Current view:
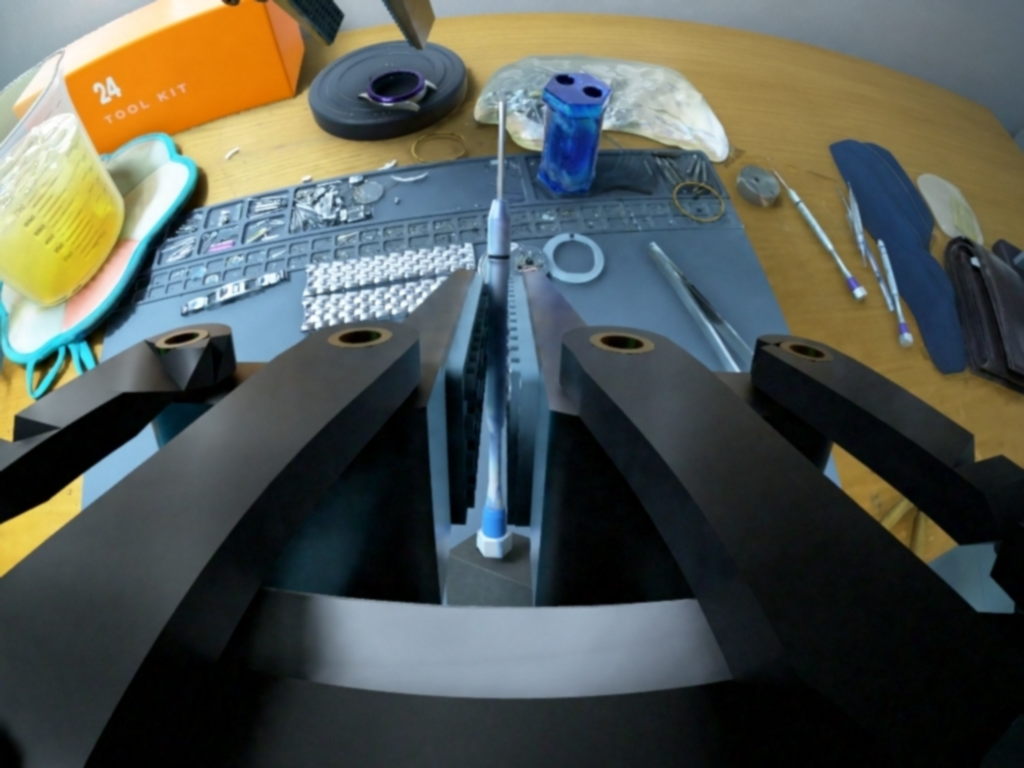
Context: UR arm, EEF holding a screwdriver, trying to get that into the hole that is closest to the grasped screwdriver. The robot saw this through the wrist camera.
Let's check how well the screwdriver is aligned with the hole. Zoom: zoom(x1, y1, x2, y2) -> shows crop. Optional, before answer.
zoom(400, 400, 620, 620)
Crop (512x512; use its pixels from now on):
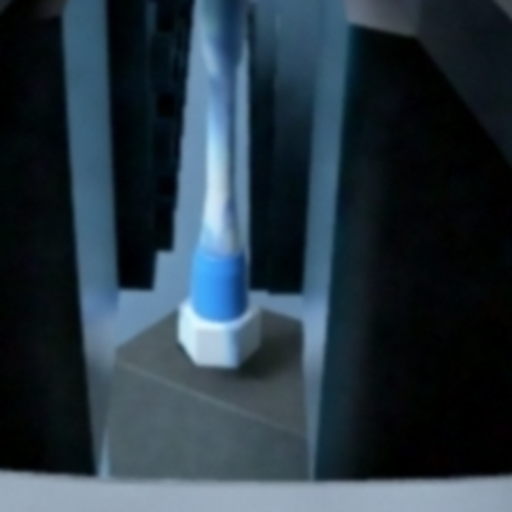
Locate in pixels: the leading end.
x=219, y=345
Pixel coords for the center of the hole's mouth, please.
x=217, y=346
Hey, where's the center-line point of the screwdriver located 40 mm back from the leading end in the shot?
x=223, y=39
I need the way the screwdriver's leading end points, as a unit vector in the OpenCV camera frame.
[-0.03, 0.94, 0.33]
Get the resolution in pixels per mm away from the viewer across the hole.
4.0
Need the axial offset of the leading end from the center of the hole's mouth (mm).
4.3 mm
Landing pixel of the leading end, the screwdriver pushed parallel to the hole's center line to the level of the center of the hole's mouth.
x=219, y=375
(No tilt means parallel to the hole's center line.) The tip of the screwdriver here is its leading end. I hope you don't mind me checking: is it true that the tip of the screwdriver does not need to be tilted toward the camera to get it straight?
No
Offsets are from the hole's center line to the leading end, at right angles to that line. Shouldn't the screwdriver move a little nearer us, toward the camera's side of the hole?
No
